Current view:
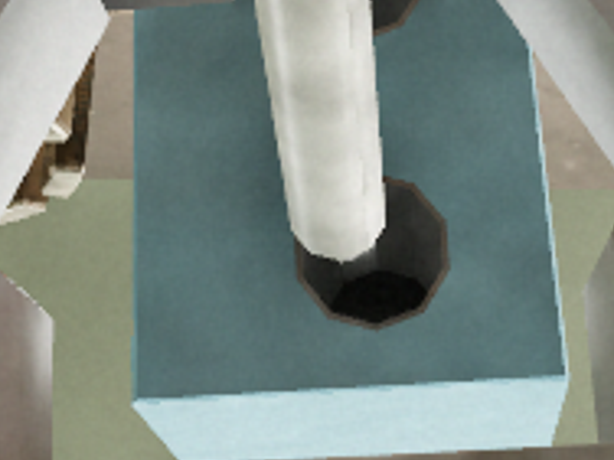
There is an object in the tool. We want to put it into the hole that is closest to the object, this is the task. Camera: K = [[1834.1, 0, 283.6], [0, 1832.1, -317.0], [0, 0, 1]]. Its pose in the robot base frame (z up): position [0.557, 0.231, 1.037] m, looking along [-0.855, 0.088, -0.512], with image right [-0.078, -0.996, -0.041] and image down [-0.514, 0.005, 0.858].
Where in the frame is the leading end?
(337, 213)
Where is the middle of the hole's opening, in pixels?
(371, 249)
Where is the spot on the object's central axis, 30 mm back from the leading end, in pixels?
(318, 47)
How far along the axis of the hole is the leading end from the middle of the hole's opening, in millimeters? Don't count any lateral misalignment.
Unclear when looking along the axis: roughly 8 to 28 mm. A side view would help.
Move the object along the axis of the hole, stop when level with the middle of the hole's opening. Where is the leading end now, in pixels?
(346, 256)
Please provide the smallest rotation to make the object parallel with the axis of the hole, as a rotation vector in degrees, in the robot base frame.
[0, -10, 0]
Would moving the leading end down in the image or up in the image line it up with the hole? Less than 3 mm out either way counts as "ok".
ok
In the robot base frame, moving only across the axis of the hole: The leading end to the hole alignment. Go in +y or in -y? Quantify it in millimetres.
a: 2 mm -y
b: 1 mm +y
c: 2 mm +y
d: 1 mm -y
a
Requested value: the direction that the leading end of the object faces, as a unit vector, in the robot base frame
[-0.98, 0.00, 0.18]
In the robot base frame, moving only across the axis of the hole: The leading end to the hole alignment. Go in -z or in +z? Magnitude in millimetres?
-z, 1 mm
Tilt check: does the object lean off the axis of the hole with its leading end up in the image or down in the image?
down
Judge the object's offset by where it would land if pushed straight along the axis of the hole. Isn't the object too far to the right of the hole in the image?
No
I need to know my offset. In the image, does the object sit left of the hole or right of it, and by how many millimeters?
Left of it, 3 mm
